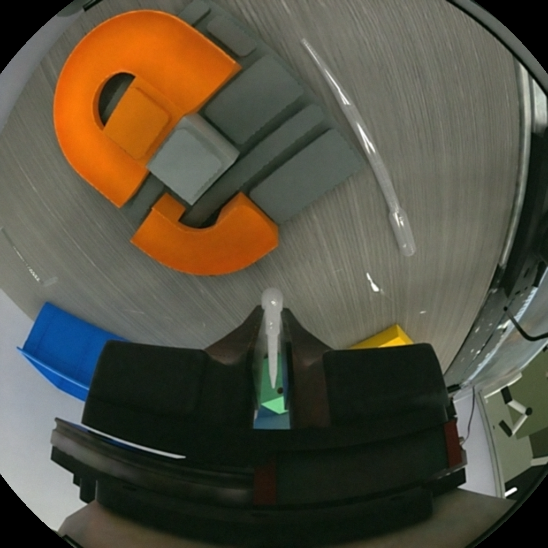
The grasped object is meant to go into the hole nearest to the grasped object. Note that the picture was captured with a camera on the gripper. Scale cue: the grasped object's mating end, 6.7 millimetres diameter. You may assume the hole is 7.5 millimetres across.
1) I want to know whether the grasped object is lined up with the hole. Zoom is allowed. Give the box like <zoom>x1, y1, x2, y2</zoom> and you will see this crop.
<zoom>220, 340, 320, 440</zoom>
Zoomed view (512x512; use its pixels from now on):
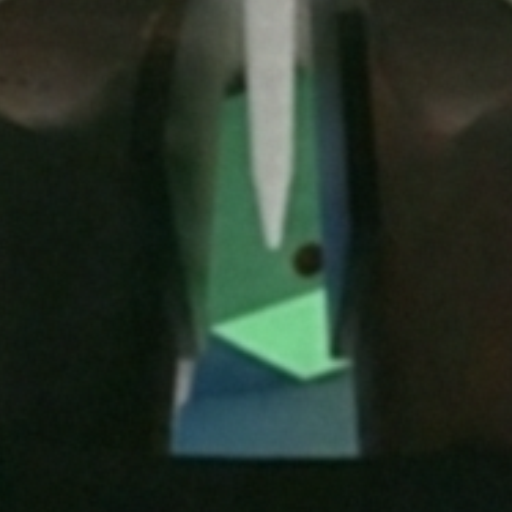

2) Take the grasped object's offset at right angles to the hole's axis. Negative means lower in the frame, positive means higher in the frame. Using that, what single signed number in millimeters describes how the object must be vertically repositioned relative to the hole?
-4.3 mm

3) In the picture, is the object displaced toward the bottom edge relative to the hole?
No

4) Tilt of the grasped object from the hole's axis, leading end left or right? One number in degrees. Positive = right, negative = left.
-24

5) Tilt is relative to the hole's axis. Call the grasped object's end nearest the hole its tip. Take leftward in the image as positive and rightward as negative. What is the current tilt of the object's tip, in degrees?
24°

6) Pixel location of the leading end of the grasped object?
(273, 242)

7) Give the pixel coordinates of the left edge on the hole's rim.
(293, 262)

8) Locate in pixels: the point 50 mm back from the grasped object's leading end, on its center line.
(271, 151)

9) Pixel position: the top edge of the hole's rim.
(309, 243)

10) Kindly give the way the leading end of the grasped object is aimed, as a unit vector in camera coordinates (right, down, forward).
[0.00, 0.73, 0.68]

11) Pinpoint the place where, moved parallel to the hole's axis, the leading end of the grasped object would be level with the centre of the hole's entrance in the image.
(277, 246)

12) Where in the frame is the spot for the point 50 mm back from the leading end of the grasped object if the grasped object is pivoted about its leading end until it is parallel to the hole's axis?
(158, 157)
